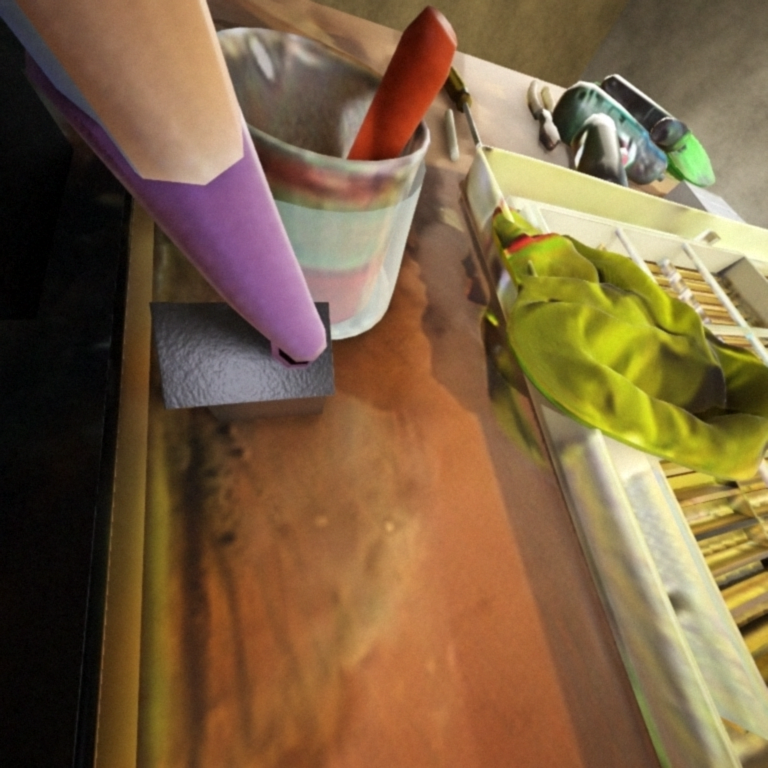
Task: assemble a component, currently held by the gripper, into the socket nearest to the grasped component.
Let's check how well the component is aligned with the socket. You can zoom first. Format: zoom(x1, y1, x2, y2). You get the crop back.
zoom(240, 240, 400, 400)
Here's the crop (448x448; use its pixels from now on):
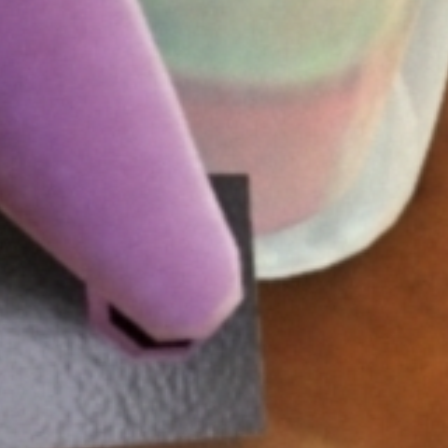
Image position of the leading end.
(179, 280)
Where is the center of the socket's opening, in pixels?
(154, 293)
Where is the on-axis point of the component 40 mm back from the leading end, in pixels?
(16, 53)
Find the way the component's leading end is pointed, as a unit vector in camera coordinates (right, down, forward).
[-0.08, 0.12, 0.99]
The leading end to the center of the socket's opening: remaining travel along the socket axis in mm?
Unclear from nearly end-on: probably 0 to 8 mm. A side view would settle it.
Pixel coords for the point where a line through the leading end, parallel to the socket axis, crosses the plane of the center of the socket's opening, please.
(179, 281)
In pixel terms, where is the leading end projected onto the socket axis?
(153, 292)
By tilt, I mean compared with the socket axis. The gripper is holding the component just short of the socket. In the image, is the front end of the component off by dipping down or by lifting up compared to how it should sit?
down
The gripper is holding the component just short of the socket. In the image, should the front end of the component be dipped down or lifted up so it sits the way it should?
up
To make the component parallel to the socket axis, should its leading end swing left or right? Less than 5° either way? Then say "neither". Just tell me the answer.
left
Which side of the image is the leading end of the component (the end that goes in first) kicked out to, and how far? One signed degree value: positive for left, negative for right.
-9.9°
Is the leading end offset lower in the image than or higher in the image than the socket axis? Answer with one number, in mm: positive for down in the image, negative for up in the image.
-1.2
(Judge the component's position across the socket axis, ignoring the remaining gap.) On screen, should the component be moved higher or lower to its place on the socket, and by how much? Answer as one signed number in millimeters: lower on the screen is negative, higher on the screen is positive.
-1.2 mm
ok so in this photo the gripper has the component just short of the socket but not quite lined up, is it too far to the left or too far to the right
too far to the right
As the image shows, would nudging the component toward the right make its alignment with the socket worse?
Yes
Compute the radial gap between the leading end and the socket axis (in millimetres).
2.8 mm
